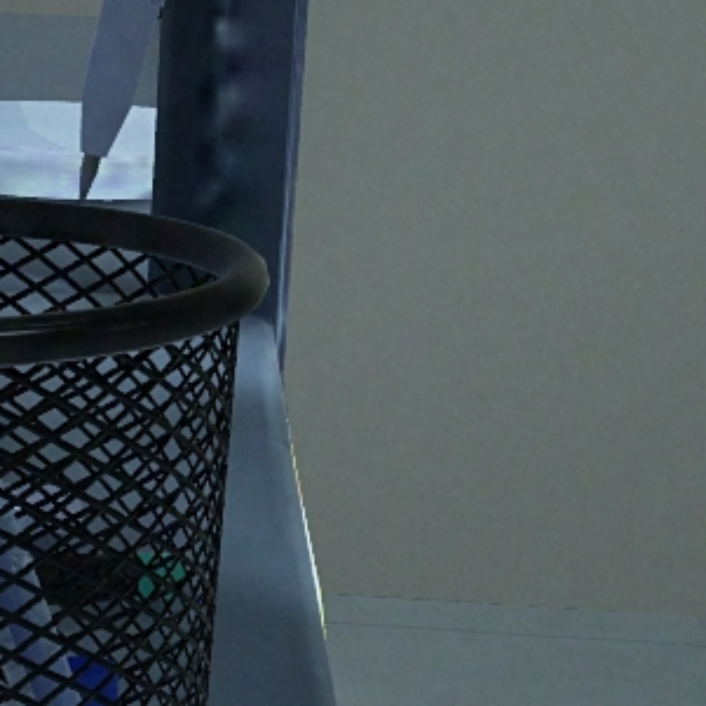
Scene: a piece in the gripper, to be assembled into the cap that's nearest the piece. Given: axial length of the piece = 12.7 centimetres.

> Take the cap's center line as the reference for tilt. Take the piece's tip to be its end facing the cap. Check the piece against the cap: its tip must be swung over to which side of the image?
Right

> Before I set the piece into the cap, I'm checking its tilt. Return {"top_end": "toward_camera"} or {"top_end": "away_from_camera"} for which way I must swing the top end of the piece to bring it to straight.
{"top_end": "toward_camera"}

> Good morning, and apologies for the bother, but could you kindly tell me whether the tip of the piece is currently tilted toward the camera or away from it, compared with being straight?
Toward
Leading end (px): [80, 204]
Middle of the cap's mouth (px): [81, 665]
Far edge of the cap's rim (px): [81, 656]
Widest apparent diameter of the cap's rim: 59 px
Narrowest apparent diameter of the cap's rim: 19 px
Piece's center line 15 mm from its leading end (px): [111, 81]
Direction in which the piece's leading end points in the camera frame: [-0.25, 0.96, 0.16]
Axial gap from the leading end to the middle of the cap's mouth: 59 mm
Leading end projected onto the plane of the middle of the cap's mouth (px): [76, 666]
